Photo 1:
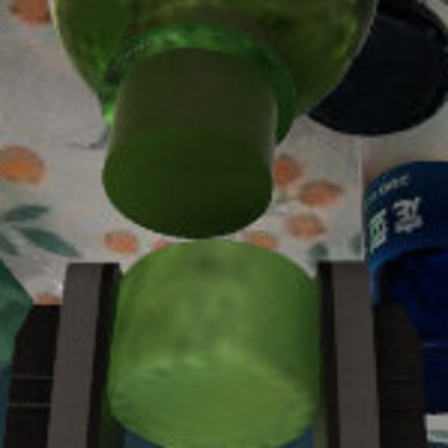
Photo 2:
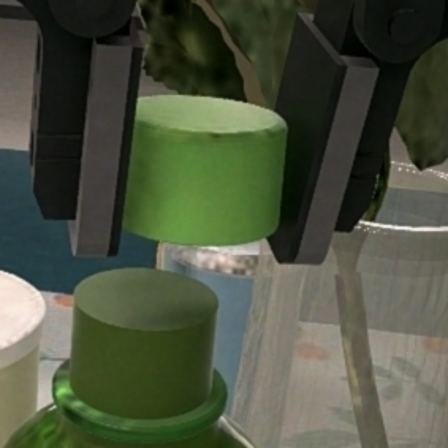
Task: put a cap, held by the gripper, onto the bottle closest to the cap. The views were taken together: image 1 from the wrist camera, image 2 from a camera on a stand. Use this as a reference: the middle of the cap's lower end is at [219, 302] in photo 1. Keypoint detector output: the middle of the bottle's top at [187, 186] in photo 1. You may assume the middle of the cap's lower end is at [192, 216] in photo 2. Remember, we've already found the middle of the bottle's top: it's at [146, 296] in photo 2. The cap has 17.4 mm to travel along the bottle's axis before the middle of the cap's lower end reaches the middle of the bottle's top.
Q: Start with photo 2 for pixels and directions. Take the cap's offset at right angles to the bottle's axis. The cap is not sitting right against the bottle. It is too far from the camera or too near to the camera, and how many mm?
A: Too near to the camera, by 3.8 mm.
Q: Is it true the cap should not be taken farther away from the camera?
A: No
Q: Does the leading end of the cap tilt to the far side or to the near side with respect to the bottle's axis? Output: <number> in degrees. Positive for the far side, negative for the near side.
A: -1
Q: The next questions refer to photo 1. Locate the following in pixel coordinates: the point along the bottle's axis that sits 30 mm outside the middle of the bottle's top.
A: [168, 358]
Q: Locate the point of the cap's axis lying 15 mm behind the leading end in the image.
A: [212, 393]
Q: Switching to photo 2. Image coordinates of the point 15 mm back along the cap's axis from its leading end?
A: [199, 130]
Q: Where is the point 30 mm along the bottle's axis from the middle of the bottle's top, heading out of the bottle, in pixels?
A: [158, 135]
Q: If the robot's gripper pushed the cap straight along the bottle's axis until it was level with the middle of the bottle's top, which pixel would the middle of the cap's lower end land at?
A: [184, 309]
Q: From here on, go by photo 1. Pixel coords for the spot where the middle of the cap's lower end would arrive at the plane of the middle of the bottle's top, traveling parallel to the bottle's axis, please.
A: [226, 209]
